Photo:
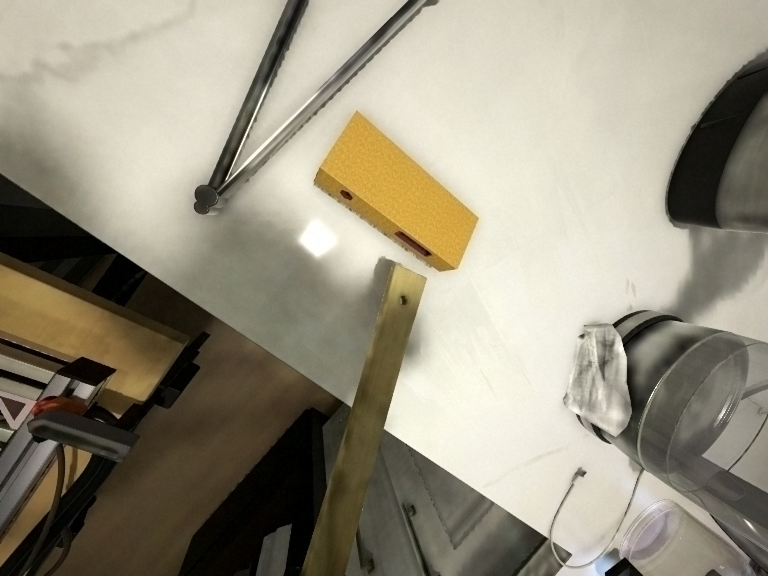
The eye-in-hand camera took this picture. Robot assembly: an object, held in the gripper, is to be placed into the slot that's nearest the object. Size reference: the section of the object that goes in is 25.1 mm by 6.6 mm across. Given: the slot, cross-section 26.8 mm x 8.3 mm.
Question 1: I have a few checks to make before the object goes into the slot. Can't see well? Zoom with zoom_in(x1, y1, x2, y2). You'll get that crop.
zoom_in(290, 230, 520, 460)
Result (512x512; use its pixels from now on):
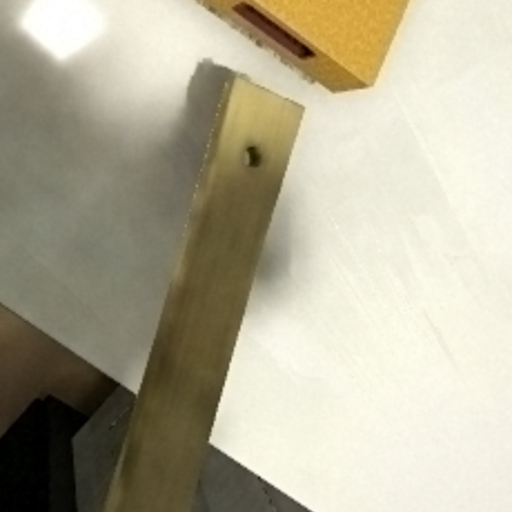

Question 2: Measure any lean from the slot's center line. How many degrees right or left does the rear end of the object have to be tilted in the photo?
9° left.

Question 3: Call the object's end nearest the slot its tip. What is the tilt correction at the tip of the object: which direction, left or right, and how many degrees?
Right, 9°

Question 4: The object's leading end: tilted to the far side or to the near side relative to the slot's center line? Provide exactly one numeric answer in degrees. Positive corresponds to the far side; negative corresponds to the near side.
1

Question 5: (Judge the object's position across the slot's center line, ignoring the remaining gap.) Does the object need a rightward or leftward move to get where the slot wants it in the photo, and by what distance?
Leftward, 5.6 mm

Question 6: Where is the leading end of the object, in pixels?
[267, 91]

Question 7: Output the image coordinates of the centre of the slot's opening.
[275, 32]

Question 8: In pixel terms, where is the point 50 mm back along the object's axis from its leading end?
[219, 261]

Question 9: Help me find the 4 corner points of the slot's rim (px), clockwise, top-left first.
[233, 10], [247, 3], [315, 53], [300, 58]

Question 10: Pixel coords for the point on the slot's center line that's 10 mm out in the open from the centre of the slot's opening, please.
[261, 60]

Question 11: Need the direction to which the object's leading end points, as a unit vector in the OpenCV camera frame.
[0.28, -0.92, 0.27]

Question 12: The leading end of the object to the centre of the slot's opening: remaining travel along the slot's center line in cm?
1.87 cm

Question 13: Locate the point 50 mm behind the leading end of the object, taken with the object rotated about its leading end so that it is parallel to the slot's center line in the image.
[192, 251]

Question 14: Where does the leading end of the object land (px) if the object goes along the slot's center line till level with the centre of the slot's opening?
[293, 37]

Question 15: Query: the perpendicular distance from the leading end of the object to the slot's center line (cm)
0.59 cm
